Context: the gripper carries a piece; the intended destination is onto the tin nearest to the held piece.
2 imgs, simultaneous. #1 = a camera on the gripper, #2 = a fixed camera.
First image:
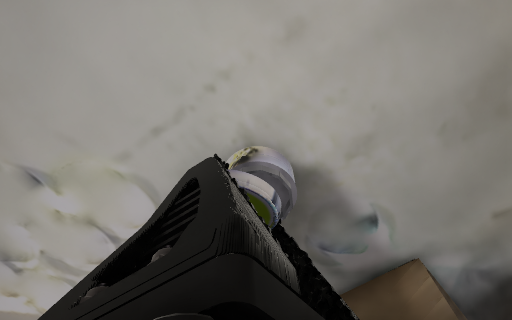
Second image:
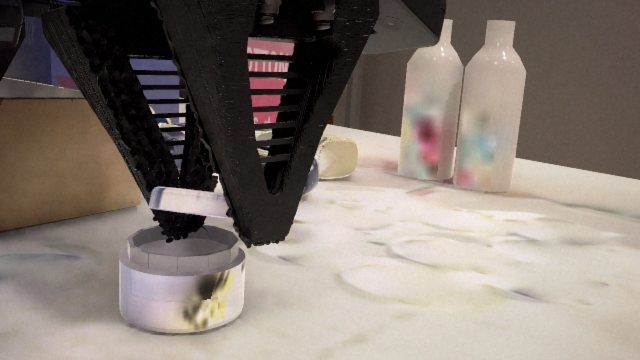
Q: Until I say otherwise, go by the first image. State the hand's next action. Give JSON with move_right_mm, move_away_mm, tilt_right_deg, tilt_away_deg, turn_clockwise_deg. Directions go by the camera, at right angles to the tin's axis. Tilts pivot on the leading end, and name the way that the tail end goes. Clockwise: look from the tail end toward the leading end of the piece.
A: {"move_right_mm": 10.6, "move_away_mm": 5.9, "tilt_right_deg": 6, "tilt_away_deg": -16, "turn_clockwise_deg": 0}
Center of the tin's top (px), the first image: (257, 201)
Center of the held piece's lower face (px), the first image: (235, 200)
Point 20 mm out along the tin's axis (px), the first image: (257, 228)
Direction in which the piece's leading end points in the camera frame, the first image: [0.15, -0.67, 0.72]
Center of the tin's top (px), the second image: (183, 238)
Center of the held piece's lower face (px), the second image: (216, 217)
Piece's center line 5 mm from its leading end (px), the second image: (219, 201)
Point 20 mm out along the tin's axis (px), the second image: (184, 178)
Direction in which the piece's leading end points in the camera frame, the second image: [-0.13, 0.99, -0.08]
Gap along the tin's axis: 9.1 mm
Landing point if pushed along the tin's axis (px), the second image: (216, 244)
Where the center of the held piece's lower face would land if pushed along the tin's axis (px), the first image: (236, 189)

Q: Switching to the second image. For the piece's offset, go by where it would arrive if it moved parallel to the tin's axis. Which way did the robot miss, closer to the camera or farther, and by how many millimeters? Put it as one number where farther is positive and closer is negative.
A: -6.3 mm

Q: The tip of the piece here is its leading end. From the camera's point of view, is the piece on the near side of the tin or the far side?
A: The near side.

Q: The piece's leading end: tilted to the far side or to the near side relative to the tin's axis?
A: Near side
